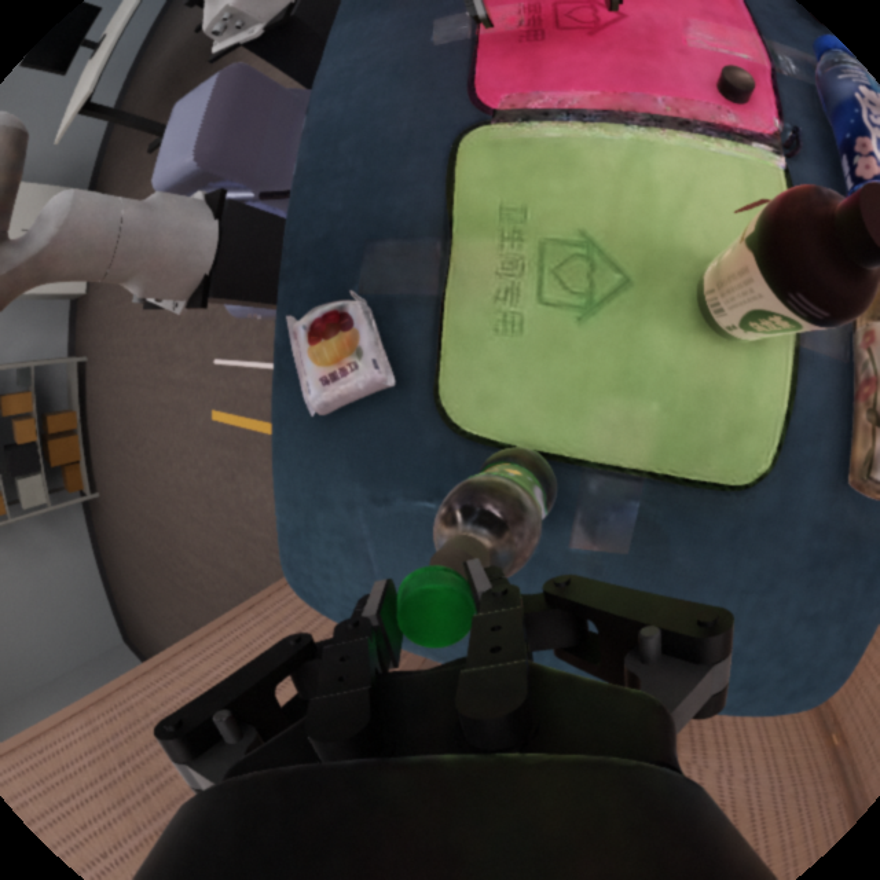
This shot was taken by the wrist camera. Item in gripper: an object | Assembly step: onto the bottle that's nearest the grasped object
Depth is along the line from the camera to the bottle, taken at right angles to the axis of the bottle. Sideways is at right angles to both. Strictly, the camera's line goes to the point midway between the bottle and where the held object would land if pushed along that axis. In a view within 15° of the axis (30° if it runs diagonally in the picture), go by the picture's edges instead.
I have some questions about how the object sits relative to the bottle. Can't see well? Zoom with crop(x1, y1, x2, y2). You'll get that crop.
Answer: crop(380, 540, 520, 680)
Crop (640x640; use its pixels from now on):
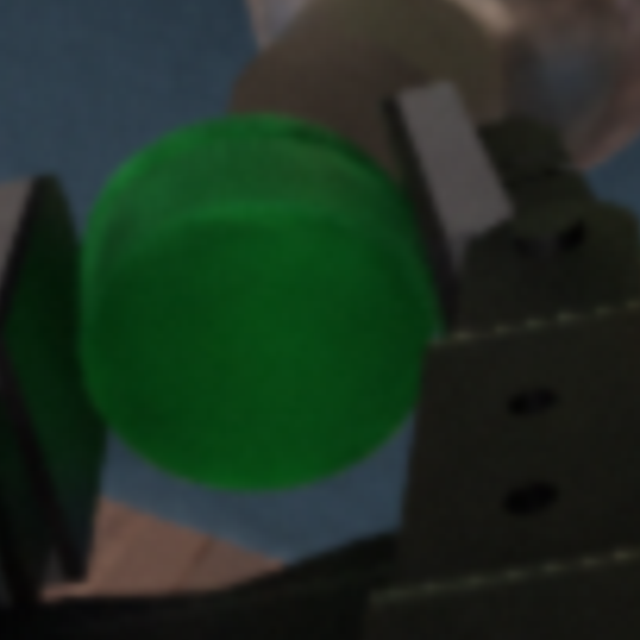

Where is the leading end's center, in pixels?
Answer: (249, 258)

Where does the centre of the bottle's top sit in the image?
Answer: (342, 144)

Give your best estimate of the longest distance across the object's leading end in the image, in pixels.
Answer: 335 px

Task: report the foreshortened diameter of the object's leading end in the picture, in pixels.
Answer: 281 px

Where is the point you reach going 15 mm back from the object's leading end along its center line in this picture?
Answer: (257, 345)

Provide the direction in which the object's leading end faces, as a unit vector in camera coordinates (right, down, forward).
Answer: [-0.06, -0.12, 0.99]

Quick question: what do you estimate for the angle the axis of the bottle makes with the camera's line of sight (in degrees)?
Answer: 36 degrees

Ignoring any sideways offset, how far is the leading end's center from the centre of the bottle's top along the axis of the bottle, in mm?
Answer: 23 mm

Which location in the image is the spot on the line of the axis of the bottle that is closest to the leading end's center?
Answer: (253, 258)

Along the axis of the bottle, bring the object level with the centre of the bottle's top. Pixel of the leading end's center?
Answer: (338, 144)

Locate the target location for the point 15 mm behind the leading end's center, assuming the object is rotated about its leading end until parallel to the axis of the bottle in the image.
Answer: (179, 345)

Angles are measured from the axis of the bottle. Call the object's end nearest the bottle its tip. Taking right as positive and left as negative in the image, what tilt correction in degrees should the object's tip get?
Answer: 20°

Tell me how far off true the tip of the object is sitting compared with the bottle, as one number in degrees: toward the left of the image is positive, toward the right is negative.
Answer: 20°

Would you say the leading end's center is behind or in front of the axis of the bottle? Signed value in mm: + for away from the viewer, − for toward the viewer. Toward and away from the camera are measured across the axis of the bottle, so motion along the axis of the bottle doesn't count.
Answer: 0

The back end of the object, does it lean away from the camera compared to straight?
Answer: No

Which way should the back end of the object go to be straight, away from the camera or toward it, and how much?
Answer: Away from the camera, 17 degrees.

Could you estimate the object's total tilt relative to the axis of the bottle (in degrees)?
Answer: 26 degrees
